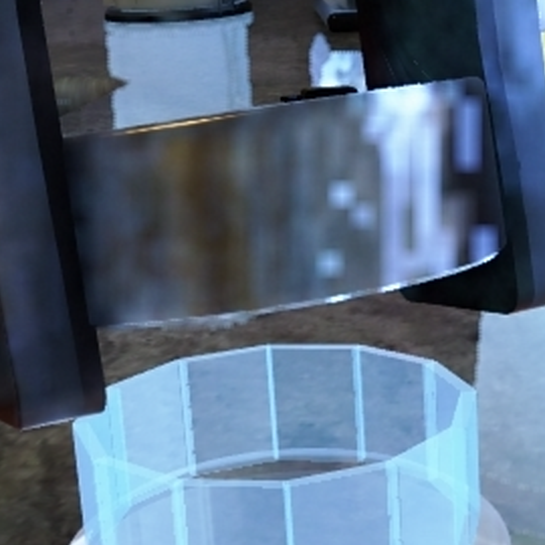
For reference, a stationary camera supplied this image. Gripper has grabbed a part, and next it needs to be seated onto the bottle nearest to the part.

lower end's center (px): [270, 282]
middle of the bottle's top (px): [276, 406]
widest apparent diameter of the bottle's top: 402 px
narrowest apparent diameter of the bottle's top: 141 px
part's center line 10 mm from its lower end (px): [252, 171]
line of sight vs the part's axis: 84°
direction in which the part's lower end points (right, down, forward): [0.15, 0.98, 0.12]
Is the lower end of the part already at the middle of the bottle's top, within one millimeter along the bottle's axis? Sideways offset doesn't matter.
no
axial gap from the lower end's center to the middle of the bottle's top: 12 mm
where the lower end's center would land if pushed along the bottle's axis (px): [278, 406]
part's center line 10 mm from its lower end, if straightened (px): [262, 173]
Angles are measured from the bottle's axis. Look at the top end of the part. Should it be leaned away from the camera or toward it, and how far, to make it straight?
Toward the camera, 9 degrees
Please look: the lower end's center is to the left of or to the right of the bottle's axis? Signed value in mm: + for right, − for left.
0
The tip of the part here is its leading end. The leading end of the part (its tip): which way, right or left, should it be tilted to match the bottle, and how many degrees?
Left, 5°
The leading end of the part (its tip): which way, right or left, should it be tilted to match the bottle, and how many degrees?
Left, 5°
